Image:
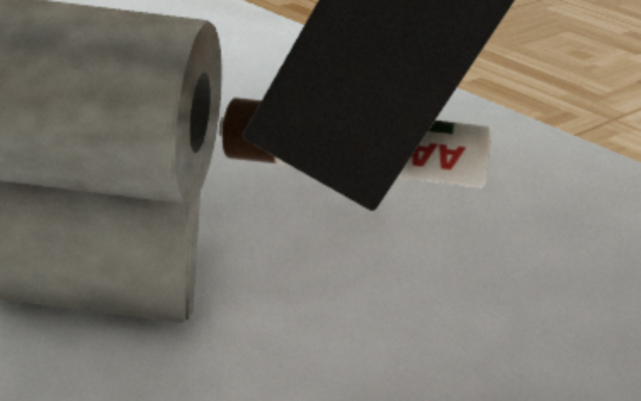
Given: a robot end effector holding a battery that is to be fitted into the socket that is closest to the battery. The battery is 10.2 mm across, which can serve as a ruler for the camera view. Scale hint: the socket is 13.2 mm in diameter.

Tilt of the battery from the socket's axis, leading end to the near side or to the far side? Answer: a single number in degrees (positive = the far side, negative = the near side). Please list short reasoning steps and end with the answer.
If it were straight, the battery would be seen about 78° from end-on
It's seen about 77° from end-on
Its tail end leans 78 - 77 = 1° to the near side, so its leading end points to the far side
=> 1
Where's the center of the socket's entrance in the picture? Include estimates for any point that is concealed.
[200, 112]
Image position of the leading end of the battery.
[221, 126]
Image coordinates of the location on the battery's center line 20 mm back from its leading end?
[341, 140]
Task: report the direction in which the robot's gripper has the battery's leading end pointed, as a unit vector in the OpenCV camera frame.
[-0.99, -0.11, 0.03]
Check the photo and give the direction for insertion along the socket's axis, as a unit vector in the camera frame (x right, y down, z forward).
[-0.99, -0.12, 0.01]
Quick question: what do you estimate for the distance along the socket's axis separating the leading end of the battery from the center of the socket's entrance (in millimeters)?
3.1
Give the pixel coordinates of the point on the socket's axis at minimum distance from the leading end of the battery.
[219, 115]
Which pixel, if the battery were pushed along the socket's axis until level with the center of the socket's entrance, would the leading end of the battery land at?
[202, 124]
